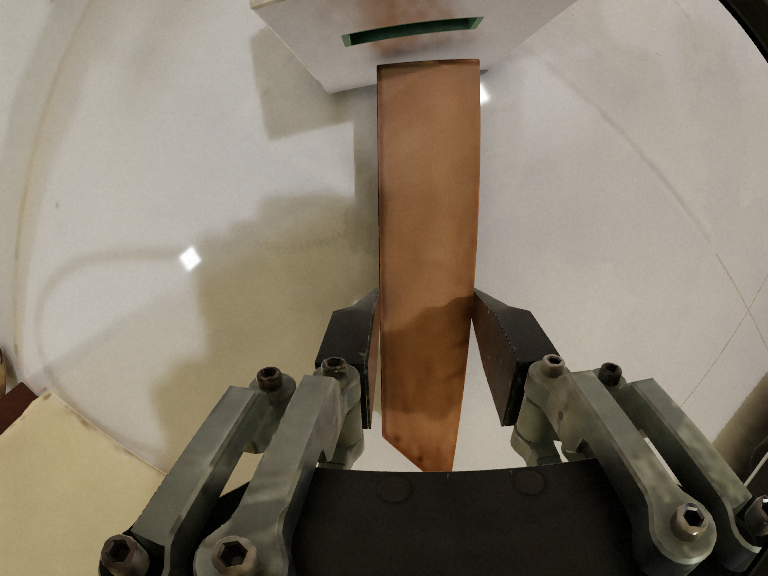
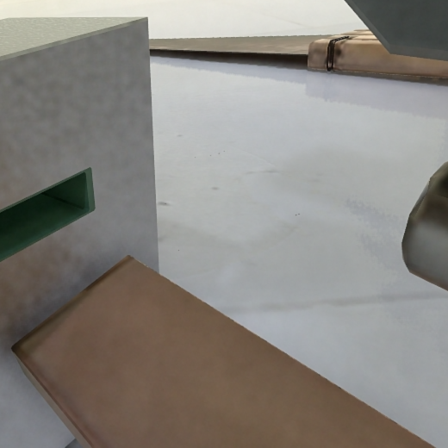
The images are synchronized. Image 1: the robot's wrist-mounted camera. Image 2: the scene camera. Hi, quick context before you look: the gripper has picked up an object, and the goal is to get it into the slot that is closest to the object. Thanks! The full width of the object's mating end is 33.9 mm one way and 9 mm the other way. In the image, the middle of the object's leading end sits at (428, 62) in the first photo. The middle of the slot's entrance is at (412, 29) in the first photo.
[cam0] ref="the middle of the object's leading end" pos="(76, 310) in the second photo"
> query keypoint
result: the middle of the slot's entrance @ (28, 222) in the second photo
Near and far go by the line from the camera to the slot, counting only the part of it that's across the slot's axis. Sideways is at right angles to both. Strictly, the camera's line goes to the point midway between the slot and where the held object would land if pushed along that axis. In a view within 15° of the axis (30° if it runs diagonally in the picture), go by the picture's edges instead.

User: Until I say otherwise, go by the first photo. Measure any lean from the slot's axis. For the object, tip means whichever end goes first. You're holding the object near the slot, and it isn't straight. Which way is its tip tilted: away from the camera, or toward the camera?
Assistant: away
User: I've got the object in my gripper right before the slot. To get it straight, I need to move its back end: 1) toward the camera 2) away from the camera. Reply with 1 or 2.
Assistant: 2
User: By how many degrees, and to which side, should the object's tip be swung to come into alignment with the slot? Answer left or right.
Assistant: 10 degrees, left
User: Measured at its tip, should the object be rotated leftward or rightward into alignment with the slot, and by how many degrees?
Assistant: Leftward, 10°
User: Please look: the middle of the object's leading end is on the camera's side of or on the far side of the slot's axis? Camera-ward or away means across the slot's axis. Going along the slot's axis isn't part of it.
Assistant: Far side
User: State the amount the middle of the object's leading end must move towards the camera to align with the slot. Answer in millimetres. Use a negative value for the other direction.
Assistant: 24.3
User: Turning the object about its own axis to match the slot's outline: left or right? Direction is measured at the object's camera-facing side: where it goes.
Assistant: Right
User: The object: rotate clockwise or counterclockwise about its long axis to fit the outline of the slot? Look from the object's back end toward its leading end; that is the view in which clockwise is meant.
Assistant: Clockwise
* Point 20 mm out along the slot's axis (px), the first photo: (427, 95)
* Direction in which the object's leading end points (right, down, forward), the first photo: [-0.01, -0.94, -0.34]
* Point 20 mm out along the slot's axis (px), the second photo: (99, 254)
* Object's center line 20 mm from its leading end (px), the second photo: (135, 361)
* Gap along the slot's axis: 4.3 mm
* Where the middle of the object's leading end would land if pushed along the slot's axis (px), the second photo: (63, 302)
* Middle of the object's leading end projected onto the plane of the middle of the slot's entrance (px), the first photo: (426, 50)
